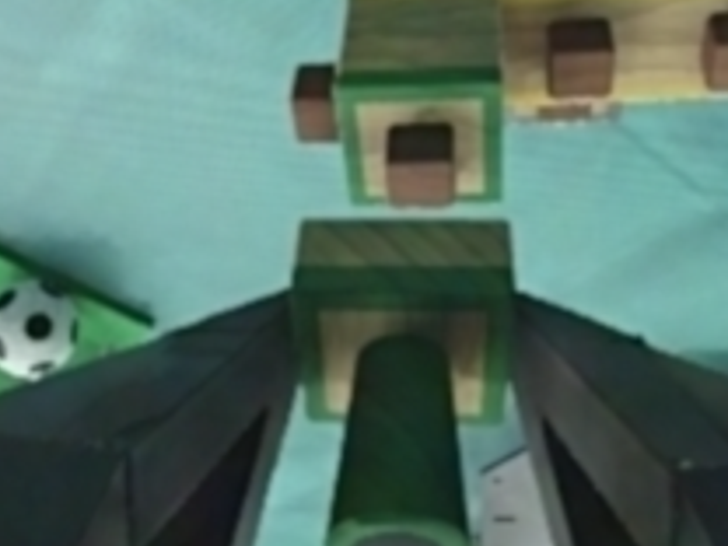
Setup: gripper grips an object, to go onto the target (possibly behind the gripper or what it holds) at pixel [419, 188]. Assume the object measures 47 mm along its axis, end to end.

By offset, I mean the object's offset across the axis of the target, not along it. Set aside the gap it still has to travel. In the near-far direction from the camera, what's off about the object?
It's too near the camera.

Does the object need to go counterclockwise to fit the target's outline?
Yes

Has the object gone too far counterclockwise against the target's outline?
No

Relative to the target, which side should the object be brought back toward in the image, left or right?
Right

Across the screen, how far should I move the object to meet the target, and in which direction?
1.7 mm to the right

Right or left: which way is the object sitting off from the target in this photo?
left
